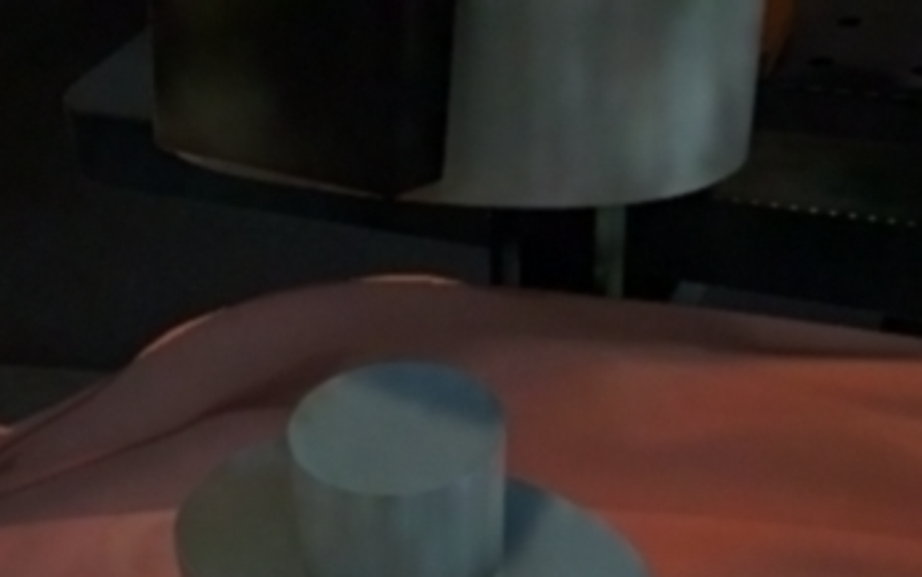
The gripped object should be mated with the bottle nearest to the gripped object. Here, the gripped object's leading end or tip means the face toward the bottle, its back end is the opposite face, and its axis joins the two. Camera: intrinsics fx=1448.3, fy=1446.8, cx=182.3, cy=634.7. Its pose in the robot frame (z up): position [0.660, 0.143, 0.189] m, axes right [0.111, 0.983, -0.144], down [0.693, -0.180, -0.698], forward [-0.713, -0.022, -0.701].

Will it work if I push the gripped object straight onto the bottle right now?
No. Swing the gripped object's back end 2° left and 15° closer to the camera, pivoting on its leading end. Move the gripped object 4.1 mm left and 6.3 mm closer to the camera. Then guide it straight on.
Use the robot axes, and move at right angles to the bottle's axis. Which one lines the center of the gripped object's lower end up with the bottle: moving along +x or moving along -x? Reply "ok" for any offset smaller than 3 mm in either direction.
+x
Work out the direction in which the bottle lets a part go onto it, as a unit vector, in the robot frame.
[0.00, 0.00, -1.00]
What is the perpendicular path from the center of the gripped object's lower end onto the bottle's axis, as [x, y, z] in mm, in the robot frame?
[5.4, -5.3, 0.0]
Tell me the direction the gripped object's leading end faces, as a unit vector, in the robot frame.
[0.24, -0.09, -0.97]
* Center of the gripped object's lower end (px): [437, 148]
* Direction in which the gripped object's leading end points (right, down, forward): [0.07, 0.86, 0.50]
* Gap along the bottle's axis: 21.1 mm
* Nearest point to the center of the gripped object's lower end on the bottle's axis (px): [383, 195]
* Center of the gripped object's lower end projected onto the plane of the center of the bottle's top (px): [442, 377]
